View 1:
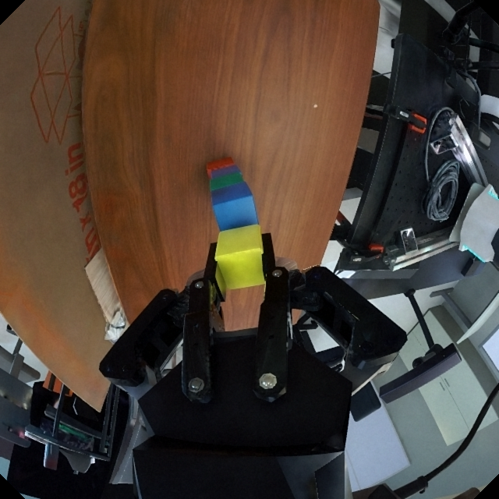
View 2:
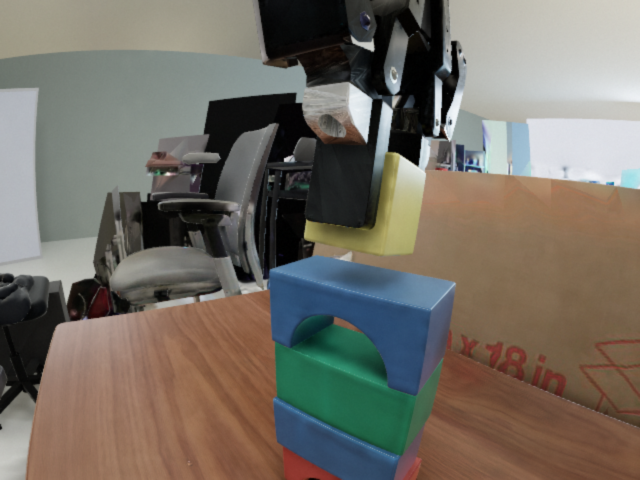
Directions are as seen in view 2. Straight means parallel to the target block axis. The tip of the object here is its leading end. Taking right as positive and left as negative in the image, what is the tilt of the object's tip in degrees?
-7.1°
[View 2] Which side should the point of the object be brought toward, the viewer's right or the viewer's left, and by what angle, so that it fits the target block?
The viewer's right, 7.1°
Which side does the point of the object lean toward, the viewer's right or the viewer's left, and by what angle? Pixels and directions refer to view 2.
The viewer's left, 7.1°
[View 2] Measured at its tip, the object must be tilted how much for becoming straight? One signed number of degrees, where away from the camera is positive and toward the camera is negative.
+7.5°
